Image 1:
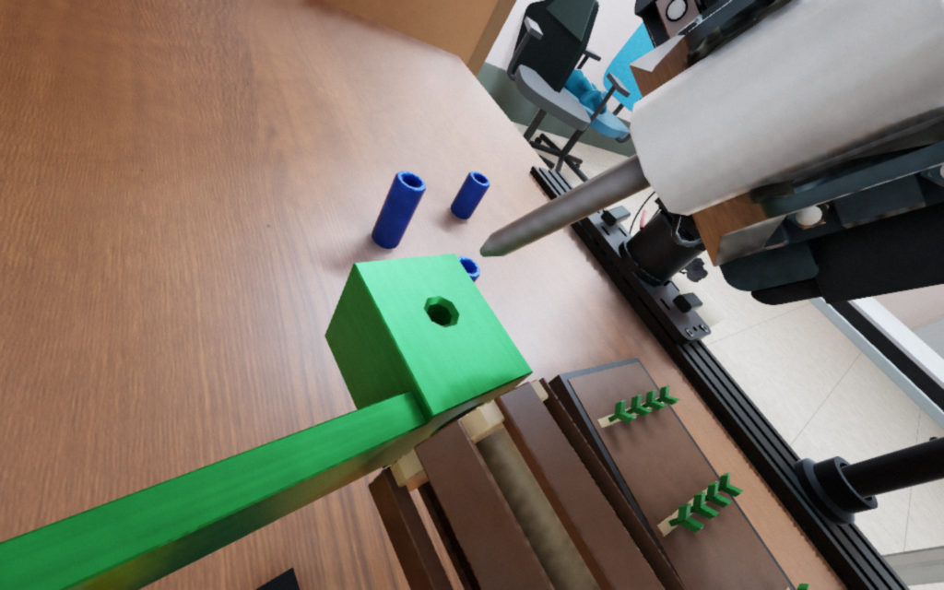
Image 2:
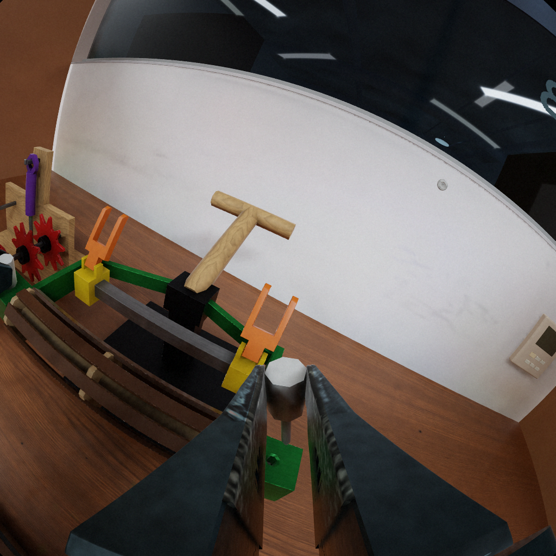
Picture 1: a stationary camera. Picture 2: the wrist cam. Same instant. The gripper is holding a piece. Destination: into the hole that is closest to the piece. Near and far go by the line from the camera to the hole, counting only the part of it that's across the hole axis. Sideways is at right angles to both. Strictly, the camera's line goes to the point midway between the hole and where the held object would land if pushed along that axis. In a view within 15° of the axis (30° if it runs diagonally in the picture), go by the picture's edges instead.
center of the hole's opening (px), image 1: (441, 311)
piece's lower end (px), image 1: (482, 252)
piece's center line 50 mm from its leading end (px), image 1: (860, 59)
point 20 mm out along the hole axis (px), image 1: (487, 247)
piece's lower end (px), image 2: (286, 443)
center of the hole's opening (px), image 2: (272, 459)
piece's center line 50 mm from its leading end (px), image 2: (285, 378)
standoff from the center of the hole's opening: 19 mm
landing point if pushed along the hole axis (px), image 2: (271, 457)
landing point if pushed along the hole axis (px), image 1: (438, 315)
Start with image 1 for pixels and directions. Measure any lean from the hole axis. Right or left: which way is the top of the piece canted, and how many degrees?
Right, 21 degrees
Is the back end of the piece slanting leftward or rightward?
It slants rightward.
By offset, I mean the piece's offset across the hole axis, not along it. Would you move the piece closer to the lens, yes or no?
No
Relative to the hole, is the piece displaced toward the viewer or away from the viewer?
Toward the viewer
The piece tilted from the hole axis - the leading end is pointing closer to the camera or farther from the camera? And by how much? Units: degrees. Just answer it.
farther, 10°
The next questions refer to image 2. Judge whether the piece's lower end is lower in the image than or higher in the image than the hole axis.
higher
